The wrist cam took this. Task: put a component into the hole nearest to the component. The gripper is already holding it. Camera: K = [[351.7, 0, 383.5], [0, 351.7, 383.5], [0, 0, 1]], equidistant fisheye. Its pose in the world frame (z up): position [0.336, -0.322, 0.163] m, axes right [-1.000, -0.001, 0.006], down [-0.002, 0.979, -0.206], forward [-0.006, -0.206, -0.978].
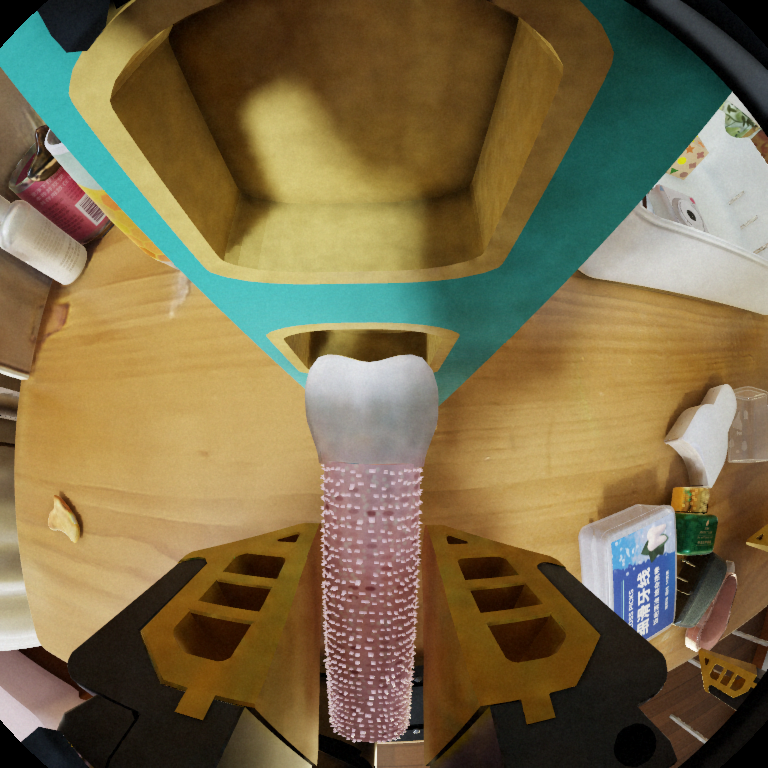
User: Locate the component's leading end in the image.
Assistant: [375, 365]
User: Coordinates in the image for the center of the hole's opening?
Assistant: [365, 355]
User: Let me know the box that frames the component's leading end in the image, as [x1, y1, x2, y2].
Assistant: [313, 352, 425, 375]
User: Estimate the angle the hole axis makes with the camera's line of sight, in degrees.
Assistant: 74°
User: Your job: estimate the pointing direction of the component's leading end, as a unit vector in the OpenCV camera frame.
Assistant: [0.02, -0.99, 0.12]
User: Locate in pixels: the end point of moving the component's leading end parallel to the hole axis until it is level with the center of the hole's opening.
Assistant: [375, 359]
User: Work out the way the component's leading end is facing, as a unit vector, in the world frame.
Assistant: [-0.02, -1.00, 0.08]
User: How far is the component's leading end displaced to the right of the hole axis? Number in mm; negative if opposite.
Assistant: 3
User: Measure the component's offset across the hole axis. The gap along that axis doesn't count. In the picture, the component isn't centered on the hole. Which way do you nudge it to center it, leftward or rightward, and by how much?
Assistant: Leftward, 3 mm
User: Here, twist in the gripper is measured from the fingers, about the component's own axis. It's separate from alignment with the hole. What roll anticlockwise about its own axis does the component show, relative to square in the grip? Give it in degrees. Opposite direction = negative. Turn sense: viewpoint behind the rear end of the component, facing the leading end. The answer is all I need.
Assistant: 5
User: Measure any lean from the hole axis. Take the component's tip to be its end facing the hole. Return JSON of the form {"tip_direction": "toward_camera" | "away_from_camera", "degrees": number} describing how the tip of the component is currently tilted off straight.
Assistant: {"tip_direction": "toward_camera", "degrees": 5}
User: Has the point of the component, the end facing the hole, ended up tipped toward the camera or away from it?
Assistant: Toward the camera
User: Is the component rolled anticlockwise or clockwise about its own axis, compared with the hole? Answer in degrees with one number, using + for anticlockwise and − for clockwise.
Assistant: 4
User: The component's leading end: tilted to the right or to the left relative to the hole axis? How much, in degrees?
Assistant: right, 1°
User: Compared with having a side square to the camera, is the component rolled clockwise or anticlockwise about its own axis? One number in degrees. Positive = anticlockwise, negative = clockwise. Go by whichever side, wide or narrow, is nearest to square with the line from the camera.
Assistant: 6
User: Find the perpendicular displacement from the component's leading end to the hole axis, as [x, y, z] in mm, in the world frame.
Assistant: [2.6, 0.0, 2.9]
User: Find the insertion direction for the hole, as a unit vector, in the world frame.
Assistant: [0.00, -1.00, 0.00]
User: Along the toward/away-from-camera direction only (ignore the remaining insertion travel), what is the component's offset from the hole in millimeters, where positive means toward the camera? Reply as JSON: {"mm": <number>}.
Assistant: {"mm": -3}
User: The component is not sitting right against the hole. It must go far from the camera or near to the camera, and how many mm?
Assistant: Near to the camera, by 3 mm.
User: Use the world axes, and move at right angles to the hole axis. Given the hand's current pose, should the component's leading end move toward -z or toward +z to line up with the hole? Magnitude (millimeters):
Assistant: +z, 3 mm
